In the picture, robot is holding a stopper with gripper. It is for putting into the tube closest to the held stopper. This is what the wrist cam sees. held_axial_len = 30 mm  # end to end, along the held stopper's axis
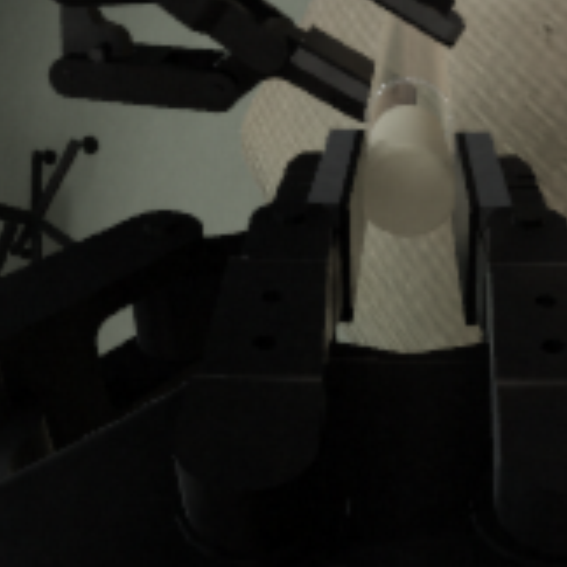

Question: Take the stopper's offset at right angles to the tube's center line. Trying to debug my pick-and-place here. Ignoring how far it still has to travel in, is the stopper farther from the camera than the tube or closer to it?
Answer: Farther
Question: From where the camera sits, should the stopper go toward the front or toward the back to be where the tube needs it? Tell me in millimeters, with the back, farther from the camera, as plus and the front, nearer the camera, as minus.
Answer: -2.0 mm
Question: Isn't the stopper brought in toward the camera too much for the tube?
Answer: No
